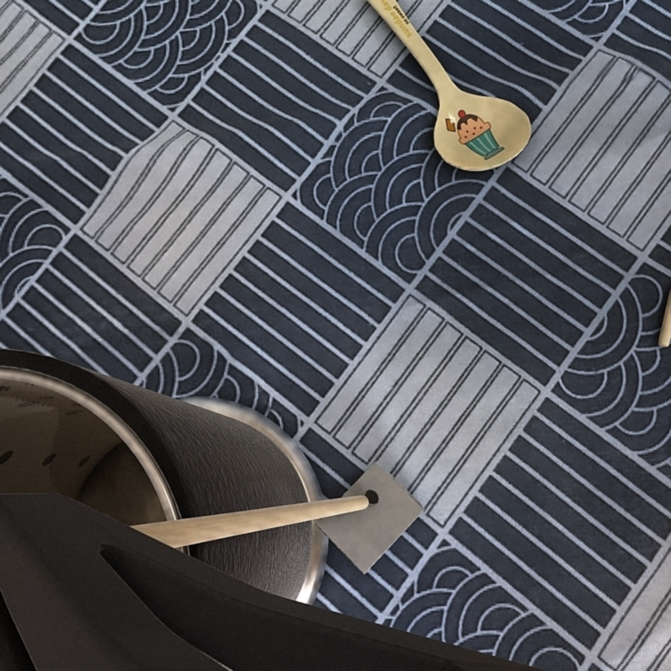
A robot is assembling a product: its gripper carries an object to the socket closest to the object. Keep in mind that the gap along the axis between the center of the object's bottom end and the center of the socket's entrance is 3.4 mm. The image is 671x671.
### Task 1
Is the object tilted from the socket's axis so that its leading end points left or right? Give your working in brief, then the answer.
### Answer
Leading end at [362, 502]
50 mm back along its center line: [319, 509]
If it were straight, that would be at [353, 509]
The difference has a component of 34.2 px left
At about 3.41 px/mm, that's 34.2 / 3.41 = 10.0 mm
Its rear end leans asin(10.0 / 50) = 12° that way, so its leading end points right
Answer: right

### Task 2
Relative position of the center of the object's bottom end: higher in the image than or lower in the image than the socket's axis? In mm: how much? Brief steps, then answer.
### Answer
Leading end at [362, 502], socket at [369, 498]
Gap along the axis ≈ 3.4 mm
Pushed straight in, it lands at [363, 501]
Its miss has a component of 3.3 px down in the image
Scale that way ≈ 2.8 px/mm
Offset = 3.3 / 2.8 = 1.2 mm
Answer: 1.2 mm lower

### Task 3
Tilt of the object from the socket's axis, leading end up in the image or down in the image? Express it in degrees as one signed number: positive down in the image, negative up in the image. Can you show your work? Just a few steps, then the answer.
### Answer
Leading end at [362, 502]
50 mm back along its center line: [319, 509]
If it were straight, that would be at [353, 509]
The difference has a component of 0.3 px down in the image
At about 3.54 px/mm, that's 0.3 / 3.54 = 0.1 mm
Its rear end leans asin(0.1 / 50) = 0° that way
Answer: 0

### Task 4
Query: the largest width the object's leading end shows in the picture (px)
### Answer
14

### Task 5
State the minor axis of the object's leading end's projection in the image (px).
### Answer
13

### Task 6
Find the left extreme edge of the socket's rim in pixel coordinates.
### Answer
[361, 498]

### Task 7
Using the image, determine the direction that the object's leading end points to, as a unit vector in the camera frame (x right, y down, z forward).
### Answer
[0.29, 0.19, 0.94]

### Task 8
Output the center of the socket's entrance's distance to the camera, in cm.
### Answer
25.7 cm

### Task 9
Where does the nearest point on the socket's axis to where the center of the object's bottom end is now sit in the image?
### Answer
[369, 498]
